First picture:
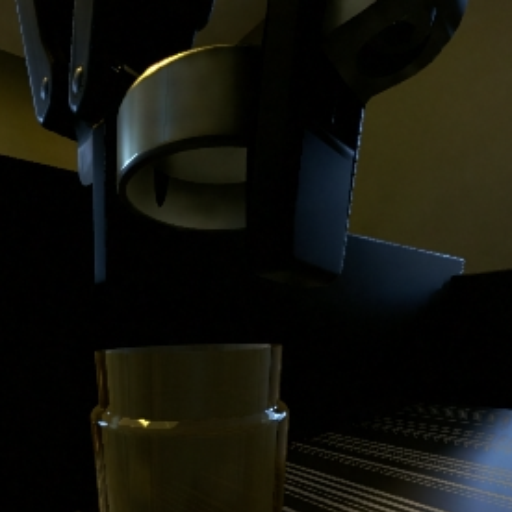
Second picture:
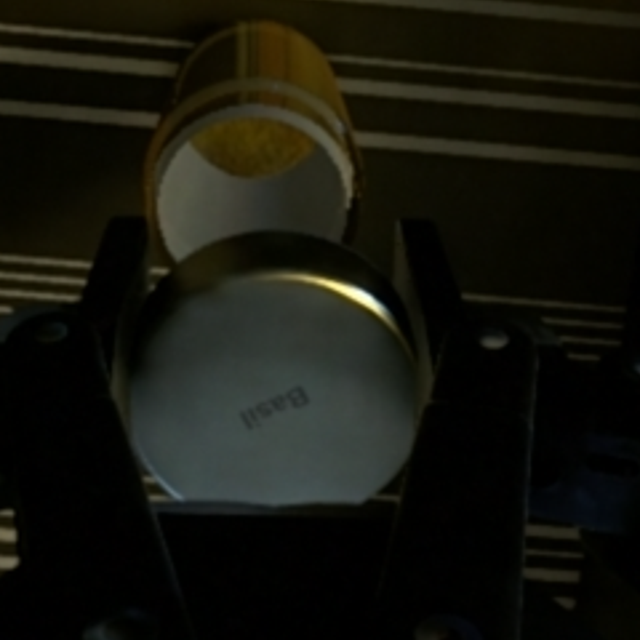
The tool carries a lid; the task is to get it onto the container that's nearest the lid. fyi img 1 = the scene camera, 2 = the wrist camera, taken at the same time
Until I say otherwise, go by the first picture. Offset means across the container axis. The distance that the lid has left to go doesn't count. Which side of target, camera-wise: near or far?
Far.

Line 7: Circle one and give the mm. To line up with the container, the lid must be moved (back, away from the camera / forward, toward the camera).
Forward, toward the camera, 12.1 mm

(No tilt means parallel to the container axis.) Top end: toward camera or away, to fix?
toward

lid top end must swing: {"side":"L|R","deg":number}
{"side":"L","deg":3.7}

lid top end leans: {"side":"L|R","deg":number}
{"side":"R","deg":3.7}

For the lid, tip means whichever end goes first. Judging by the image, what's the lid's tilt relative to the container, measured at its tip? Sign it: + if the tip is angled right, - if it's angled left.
-3.7°

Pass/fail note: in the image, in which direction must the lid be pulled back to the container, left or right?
Left
